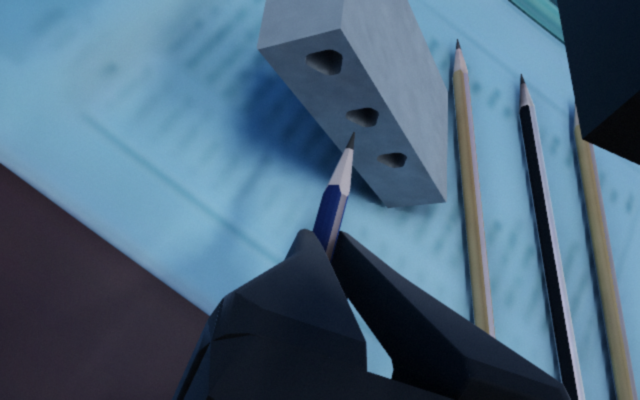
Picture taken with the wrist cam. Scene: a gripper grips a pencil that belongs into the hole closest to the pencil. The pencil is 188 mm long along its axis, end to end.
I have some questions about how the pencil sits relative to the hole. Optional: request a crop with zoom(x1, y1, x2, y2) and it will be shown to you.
zoom(300, 70, 480, 250)
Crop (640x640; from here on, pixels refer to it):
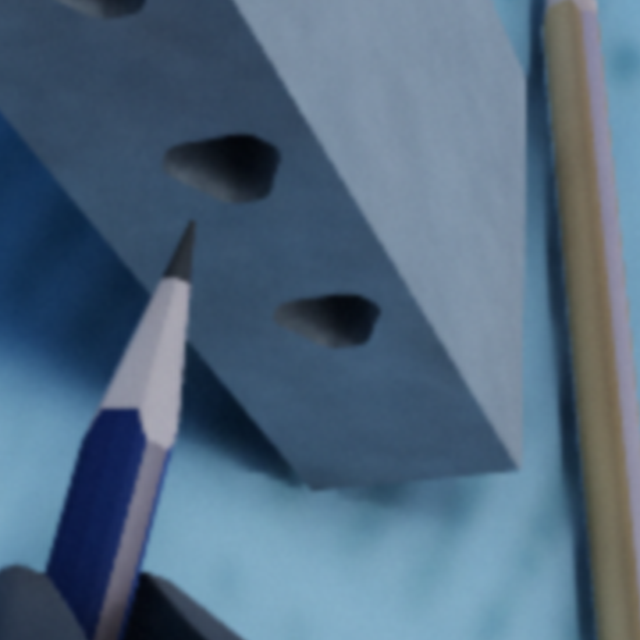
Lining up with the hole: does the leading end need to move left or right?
right
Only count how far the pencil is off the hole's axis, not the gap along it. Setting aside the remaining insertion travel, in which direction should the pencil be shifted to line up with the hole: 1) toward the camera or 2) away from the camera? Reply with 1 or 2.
1
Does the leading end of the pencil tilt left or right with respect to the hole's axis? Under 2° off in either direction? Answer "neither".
right
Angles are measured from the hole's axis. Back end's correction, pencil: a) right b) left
a
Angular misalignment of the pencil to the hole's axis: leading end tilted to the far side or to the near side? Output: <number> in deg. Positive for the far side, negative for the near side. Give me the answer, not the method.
-1
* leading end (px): (192, 221)
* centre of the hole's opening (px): (225, 168)
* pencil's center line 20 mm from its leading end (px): (132, 444)
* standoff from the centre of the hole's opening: 4.3 mm
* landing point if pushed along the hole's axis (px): (196, 176)
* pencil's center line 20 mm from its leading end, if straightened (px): (171, 449)
